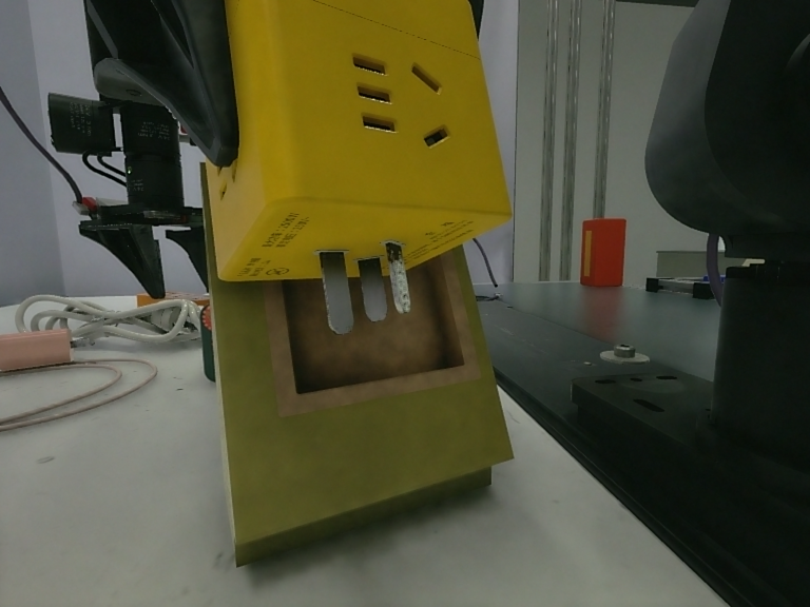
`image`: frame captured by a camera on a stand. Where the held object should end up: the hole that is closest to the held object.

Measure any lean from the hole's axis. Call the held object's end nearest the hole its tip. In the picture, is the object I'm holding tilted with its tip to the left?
Yes

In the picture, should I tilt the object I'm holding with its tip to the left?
No

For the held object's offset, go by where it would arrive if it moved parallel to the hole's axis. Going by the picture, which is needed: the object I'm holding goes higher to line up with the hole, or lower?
lower

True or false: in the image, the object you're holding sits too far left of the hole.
True

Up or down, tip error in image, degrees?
Up 4°

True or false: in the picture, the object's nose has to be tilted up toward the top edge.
False
